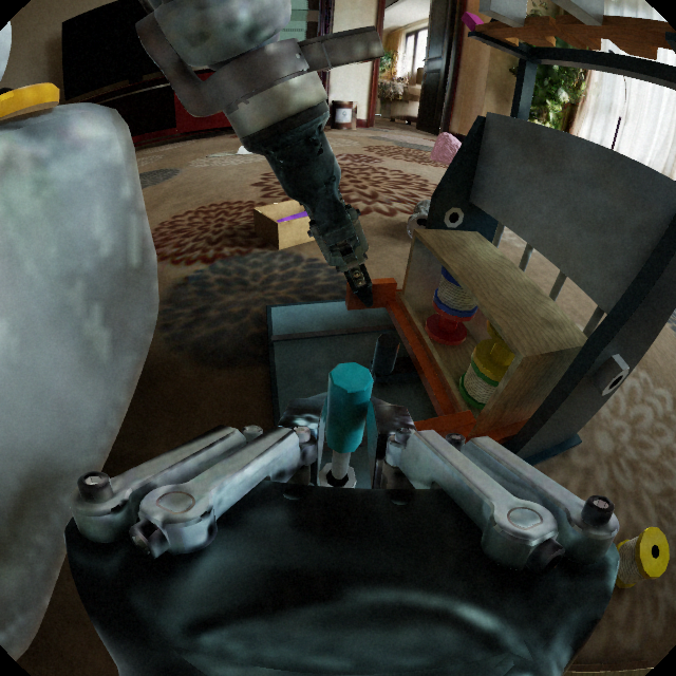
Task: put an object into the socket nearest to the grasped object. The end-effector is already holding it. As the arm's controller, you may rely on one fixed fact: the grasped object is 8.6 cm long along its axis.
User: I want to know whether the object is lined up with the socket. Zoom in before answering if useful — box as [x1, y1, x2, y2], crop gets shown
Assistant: [300, 420, 410, 530]
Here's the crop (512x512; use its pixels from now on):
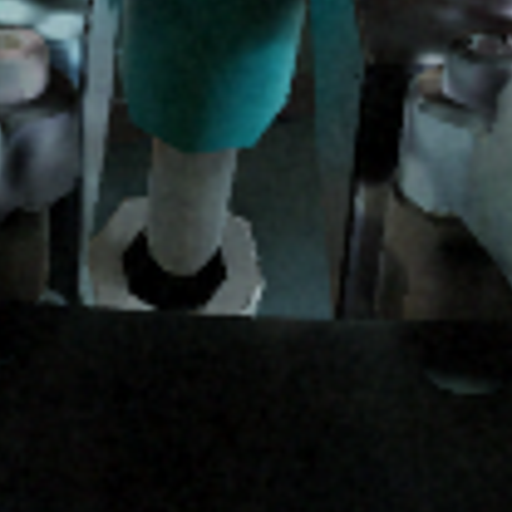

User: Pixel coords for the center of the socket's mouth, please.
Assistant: [174, 266]

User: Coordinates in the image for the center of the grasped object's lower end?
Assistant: [180, 258]

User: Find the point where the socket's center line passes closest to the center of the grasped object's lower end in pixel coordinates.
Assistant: [174, 260]

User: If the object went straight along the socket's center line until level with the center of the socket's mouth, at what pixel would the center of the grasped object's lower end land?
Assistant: [179, 264]

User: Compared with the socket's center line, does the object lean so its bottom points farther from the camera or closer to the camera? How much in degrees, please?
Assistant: closer, 5°
